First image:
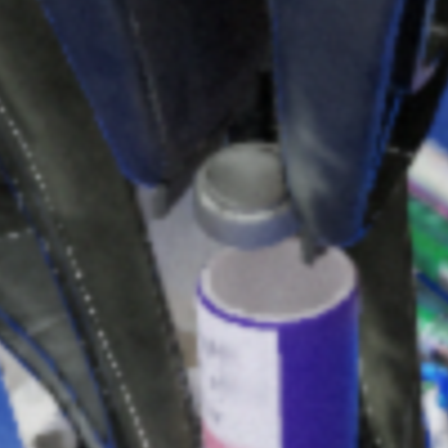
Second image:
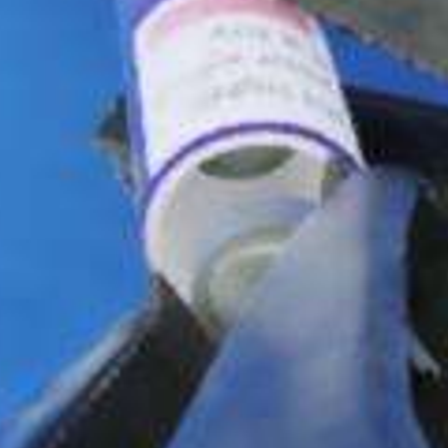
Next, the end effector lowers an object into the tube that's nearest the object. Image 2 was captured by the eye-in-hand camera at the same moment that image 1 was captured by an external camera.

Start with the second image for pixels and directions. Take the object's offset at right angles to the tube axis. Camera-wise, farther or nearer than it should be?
Nearer
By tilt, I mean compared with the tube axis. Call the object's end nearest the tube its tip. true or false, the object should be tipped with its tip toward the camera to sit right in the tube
true
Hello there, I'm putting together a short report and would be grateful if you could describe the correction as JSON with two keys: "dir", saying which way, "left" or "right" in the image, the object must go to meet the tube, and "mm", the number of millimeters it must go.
{"dir": "left", "mm": 0.8}
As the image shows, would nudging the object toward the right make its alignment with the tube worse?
Yes
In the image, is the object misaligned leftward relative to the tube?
No
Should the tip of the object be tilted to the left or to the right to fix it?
The tip should be tilted to the left.
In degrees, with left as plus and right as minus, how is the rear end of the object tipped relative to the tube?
+11°
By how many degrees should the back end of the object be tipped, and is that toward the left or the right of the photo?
11°, toward the right.
